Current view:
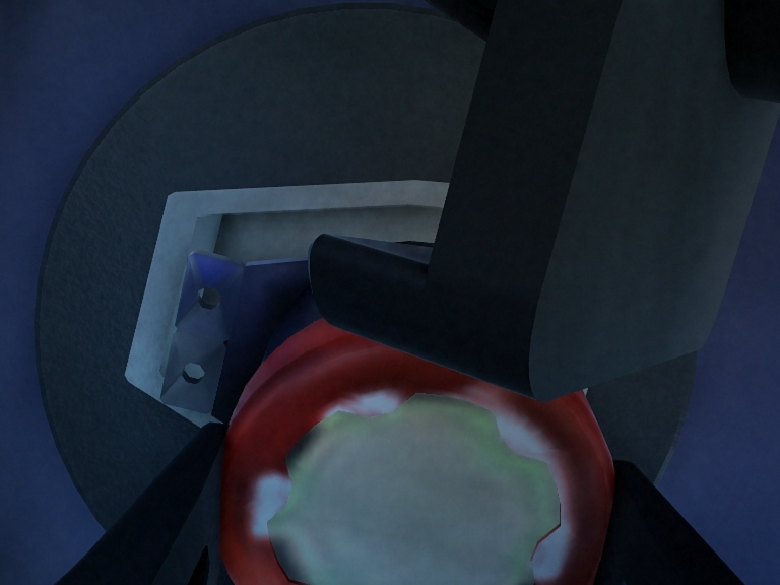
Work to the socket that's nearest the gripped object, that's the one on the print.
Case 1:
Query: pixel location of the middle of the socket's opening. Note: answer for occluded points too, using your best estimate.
(366, 346)

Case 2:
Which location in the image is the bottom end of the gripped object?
(367, 373)

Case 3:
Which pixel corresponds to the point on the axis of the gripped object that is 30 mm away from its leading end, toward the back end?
(359, 471)

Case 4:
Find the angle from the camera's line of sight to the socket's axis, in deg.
11.1 deg

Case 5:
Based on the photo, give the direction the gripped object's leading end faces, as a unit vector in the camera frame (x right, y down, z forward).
[0.01, -0.35, 0.94]

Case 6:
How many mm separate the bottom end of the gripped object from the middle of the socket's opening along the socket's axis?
Unclear when looking along the axis: about 0 to 13 mm. A side view would settle it.

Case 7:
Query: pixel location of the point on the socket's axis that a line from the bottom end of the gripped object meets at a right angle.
(365, 356)

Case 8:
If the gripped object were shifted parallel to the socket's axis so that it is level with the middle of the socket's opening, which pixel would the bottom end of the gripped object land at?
(368, 362)

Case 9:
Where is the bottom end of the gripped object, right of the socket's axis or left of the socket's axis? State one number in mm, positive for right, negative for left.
0

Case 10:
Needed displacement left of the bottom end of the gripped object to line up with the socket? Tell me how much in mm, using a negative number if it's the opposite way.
0

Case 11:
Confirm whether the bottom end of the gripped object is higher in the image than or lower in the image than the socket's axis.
lower

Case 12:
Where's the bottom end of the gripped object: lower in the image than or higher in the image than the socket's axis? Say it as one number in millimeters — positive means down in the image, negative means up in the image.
+3

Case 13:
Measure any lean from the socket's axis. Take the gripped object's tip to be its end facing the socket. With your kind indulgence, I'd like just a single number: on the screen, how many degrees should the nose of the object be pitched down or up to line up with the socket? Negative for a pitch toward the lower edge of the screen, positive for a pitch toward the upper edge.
-13.2°

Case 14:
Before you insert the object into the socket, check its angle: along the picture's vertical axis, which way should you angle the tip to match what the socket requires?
Down
